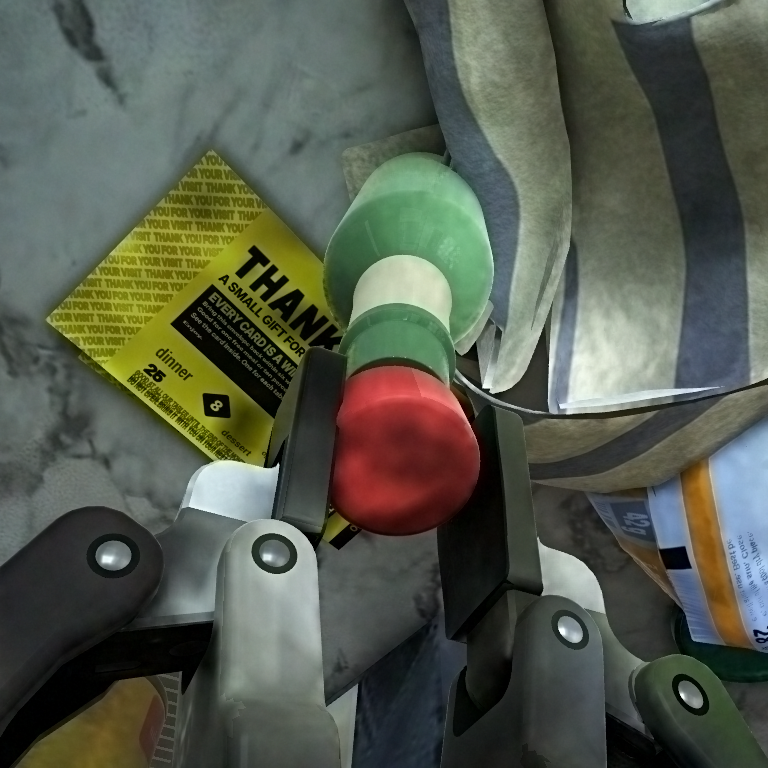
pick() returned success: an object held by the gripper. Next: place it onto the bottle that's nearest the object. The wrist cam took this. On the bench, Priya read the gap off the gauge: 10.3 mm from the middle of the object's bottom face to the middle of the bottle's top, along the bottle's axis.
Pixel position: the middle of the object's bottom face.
[391, 434]
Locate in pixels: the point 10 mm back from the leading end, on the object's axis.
[398, 461]
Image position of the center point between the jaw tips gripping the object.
[397, 413]
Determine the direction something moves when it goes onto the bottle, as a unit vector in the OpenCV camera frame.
[0.02, -0.45, 0.89]
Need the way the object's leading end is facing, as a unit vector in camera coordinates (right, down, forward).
[-0.09, -0.37, 0.92]
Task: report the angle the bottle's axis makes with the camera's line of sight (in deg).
29°
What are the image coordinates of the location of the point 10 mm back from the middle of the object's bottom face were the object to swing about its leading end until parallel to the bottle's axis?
[390, 466]
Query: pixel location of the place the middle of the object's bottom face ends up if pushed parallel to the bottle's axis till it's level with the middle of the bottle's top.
[392, 406]
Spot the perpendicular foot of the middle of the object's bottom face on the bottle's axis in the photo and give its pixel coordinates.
[393, 436]
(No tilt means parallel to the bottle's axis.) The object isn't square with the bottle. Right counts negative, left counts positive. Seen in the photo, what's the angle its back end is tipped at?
-7°
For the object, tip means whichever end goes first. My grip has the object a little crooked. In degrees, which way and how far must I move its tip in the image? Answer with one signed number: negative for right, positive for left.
-7°
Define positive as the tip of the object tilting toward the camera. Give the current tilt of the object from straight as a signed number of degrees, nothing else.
-5
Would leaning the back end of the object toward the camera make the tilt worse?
Yes
